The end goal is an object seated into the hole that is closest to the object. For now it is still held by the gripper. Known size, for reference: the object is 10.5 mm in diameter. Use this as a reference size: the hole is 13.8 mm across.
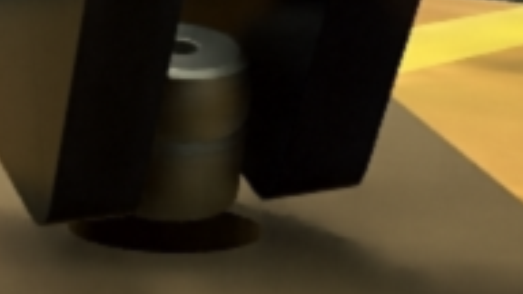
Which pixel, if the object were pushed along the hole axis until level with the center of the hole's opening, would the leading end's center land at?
(160, 228)

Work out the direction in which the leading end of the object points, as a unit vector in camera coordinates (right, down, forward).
[-0.03, 0.86, 0.52]

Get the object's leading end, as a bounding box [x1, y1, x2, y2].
[88, 158, 237, 224]

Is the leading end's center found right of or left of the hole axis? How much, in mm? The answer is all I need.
0.3 mm left

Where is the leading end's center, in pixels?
(162, 190)

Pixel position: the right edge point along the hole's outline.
(263, 231)

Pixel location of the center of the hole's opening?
(164, 227)

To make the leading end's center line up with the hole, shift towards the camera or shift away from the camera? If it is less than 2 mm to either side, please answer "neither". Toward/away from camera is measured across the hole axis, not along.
neither

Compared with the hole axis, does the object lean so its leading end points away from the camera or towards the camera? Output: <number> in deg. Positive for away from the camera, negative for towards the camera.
+12.0

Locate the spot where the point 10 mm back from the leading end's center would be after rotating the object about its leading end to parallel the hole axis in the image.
(169, 49)

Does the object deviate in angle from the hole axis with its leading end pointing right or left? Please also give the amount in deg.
3.4° left
